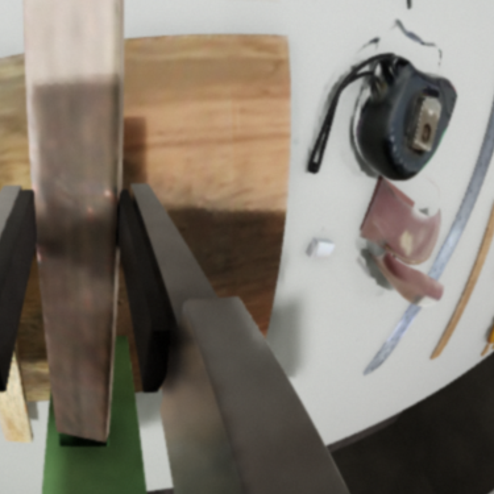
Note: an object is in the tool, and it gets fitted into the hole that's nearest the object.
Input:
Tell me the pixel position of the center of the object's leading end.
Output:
x=82, y=432

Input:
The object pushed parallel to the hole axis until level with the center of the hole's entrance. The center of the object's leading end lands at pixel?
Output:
x=82, y=443

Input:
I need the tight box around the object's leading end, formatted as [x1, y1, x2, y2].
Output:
[56, 421, 109, 442]

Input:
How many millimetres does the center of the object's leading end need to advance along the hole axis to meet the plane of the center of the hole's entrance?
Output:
9.3 mm

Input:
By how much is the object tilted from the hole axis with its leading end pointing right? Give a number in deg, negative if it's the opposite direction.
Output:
1

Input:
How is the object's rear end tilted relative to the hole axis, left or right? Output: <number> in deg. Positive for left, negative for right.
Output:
1

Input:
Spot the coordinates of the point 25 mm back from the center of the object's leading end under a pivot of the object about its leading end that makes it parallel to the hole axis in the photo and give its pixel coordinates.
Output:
x=82, y=394

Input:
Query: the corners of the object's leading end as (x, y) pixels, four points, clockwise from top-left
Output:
x=60, y=421, x=109, y=431, x=106, y=442, x=56, y=432

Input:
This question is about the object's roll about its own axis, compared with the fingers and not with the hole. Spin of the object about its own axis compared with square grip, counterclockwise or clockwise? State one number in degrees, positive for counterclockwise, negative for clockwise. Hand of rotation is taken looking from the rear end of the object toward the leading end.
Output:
-16

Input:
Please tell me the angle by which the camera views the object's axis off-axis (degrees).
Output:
31

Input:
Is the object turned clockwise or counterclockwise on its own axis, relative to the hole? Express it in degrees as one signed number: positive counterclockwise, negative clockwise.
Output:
-15

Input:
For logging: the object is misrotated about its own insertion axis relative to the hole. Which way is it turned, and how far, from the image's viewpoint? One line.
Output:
clockwise 15 degrees

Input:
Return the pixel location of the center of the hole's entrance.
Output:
x=83, y=440

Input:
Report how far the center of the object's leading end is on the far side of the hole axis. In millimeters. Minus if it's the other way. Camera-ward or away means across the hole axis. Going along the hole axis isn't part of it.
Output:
-1.7

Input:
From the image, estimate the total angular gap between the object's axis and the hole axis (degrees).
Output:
1
